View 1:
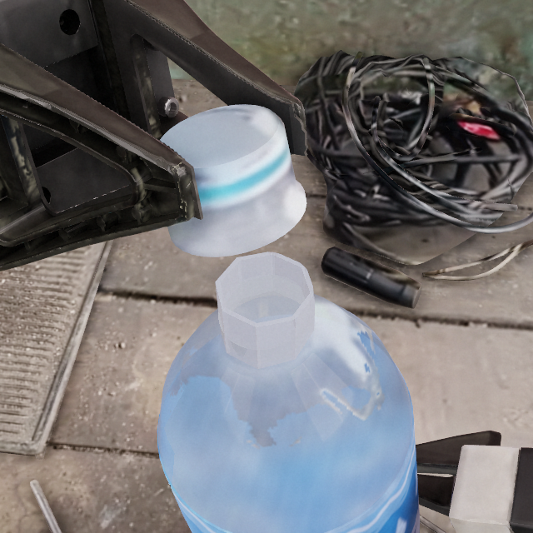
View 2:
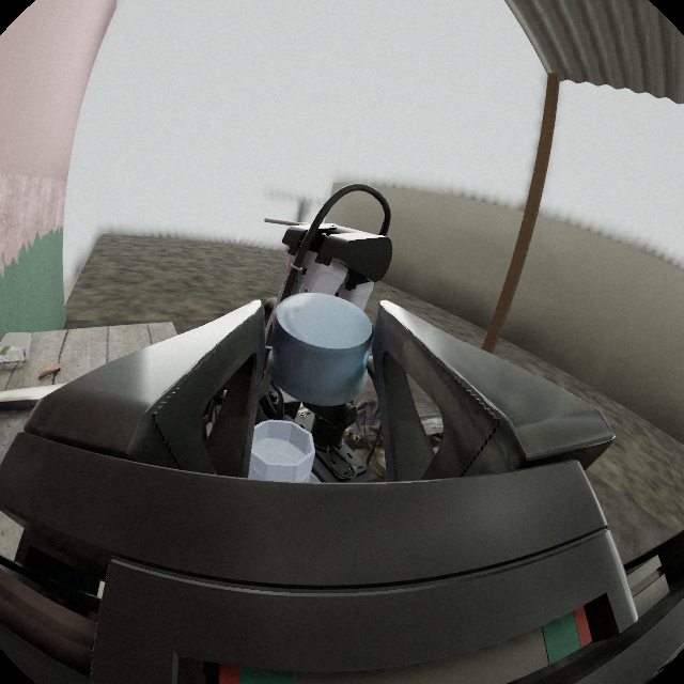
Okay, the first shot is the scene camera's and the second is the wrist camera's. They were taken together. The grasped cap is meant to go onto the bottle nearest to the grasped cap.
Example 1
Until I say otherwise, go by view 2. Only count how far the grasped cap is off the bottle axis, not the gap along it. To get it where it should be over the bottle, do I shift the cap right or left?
left
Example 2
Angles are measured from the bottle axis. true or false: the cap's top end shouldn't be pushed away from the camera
false
